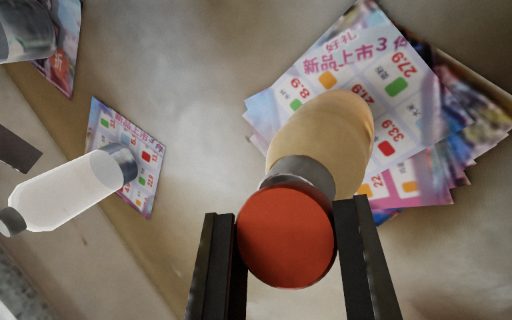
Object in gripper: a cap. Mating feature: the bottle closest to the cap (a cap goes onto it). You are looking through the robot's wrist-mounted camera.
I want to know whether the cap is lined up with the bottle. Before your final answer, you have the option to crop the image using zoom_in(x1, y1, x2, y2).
zoom_in(190, 130, 380, 320)
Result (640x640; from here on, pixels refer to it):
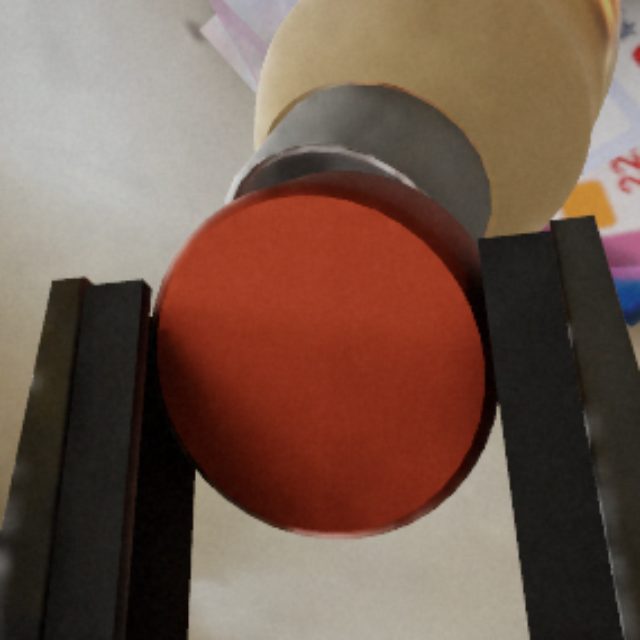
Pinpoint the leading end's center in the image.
(345, 323)
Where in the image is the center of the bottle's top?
(338, 252)
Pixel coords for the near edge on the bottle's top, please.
(387, 155)
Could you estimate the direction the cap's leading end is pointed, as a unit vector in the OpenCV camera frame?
[0.31, 0.00, 0.95]
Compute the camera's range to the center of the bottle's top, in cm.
13.6 cm
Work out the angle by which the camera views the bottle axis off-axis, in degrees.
39
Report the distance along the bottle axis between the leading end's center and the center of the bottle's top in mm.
11 mm
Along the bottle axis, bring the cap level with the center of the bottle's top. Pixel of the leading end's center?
(370, 274)
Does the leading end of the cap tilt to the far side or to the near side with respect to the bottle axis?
far side
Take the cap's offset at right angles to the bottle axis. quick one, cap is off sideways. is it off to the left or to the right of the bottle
to the right
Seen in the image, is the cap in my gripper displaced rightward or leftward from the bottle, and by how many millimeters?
Rightward, 5 mm
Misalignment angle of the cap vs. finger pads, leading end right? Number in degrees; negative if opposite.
+1
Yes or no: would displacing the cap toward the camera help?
Yes
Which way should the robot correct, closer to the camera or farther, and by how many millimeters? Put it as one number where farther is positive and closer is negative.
-1 mm
